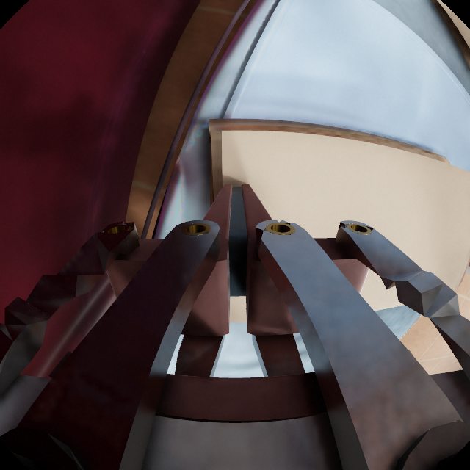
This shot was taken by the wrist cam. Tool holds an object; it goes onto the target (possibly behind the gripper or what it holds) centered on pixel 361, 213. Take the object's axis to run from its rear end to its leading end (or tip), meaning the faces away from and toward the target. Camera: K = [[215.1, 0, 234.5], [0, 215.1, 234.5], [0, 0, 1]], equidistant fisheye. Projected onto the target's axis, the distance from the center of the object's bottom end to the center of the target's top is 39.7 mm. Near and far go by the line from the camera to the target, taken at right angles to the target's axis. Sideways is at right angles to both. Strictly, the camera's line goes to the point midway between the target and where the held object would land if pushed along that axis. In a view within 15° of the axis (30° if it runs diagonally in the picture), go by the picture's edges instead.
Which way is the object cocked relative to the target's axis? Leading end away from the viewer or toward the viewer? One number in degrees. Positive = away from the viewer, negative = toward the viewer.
1
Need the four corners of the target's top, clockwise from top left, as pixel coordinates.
(214, 132), (448, 160), (427, 265), (222, 283)
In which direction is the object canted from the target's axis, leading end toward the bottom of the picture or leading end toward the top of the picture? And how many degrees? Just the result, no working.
1° down
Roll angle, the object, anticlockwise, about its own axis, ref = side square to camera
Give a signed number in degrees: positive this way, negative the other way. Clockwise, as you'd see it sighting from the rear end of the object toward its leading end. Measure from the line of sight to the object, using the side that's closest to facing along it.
21
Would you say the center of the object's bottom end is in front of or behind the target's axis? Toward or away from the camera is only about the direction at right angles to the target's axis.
Behind
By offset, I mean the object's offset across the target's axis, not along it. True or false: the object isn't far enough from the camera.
False
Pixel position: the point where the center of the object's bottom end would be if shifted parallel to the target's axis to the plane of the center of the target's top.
(376, 222)
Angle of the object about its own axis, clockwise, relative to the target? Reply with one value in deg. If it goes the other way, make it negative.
1
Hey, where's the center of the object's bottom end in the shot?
(404, 240)
